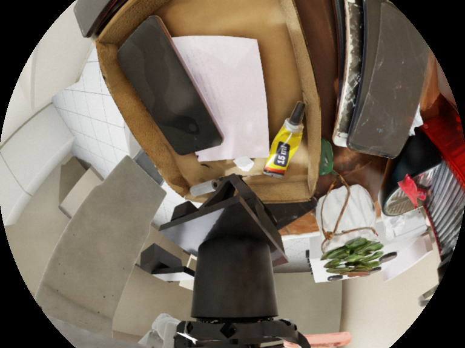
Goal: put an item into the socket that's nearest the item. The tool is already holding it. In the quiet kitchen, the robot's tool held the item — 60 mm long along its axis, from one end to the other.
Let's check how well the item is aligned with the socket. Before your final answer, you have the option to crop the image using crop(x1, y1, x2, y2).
crop(160, 120, 260, 220)
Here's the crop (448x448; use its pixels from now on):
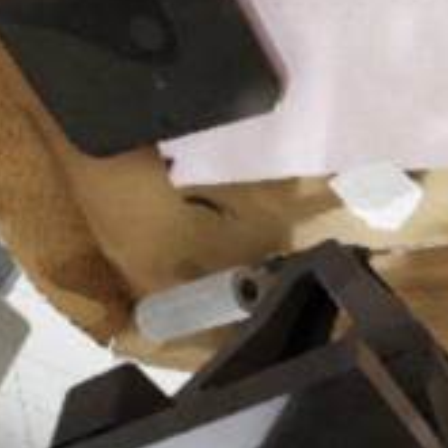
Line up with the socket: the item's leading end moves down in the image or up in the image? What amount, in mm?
4.8 mm down
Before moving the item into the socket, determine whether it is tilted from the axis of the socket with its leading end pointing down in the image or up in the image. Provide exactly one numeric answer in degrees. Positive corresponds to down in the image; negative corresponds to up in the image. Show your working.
Leading end at (271, 265)
50 mm back along its center line: (420, 245)
If it were straight, that would be at (421, 216)
The difference has a component of 27.5 px down in the image
At about 3.92 px/mm, that's 27.5 / 3.92 = 7.0 mm
Its back end leans asin(7.0 / 50) = 8° that way, so its leading end points up in the image
So: -8
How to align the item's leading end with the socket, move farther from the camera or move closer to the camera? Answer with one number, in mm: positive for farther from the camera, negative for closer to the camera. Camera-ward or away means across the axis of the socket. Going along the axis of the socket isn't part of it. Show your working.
Leading end at (271, 265), socket at (249, 289)
Gap along the axis ≈ 4.8 mm
Pushed straight in, it lands at (259, 269)
Its miss has a component of 16.0 px farther from the camera
Scale that way ≈ 2.09 px/mm
Offset = 16.0 / 2.09 = 7.7 mm
So: -7.7
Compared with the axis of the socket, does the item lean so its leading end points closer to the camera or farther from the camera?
Farther
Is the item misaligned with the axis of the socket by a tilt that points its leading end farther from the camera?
Yes
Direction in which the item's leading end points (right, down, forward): [-0.79, 0.12, 0.60]
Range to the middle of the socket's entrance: 20.9 cm
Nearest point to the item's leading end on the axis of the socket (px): (261, 286)
